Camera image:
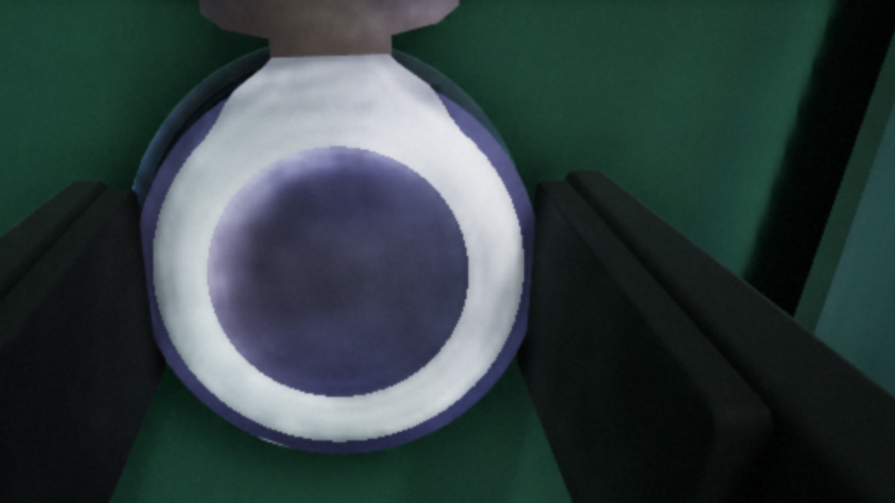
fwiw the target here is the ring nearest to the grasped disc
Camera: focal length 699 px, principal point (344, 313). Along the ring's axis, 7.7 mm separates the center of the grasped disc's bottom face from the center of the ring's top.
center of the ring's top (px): (327, 249)
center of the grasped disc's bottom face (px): (336, 212)
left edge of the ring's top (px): (122, 249)
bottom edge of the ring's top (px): (327, 447)
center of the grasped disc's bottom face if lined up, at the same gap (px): (325, 253)
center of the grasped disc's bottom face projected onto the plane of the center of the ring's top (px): (337, 212)
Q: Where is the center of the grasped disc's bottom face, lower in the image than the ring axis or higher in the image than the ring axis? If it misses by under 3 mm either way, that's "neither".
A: higher
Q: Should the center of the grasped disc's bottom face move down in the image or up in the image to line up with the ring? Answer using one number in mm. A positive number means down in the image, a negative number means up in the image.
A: 4.4
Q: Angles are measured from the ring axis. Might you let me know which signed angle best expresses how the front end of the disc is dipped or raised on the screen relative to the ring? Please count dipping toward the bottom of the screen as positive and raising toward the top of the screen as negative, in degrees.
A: -12°
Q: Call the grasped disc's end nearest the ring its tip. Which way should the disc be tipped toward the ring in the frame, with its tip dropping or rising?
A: dropping
